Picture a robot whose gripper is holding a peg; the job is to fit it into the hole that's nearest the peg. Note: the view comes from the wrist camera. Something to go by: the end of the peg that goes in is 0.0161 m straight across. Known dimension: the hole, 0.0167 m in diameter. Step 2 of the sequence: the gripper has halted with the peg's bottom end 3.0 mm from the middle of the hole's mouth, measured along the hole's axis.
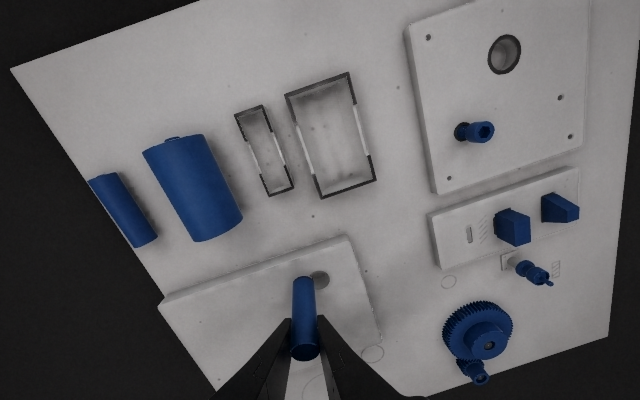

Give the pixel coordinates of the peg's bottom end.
(303, 283)

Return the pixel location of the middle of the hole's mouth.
(318, 280)

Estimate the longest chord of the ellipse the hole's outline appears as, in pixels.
22 px

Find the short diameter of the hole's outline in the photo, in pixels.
19 px

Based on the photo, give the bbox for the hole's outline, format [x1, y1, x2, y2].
[307, 270, 329, 289]

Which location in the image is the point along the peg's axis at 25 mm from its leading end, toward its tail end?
(304, 313)

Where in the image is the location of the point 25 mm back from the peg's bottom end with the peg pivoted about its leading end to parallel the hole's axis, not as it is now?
(304, 309)

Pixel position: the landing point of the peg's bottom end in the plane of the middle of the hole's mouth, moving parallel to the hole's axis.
(303, 281)

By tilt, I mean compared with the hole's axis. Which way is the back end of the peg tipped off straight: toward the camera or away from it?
The back end is tipped away from the camera.
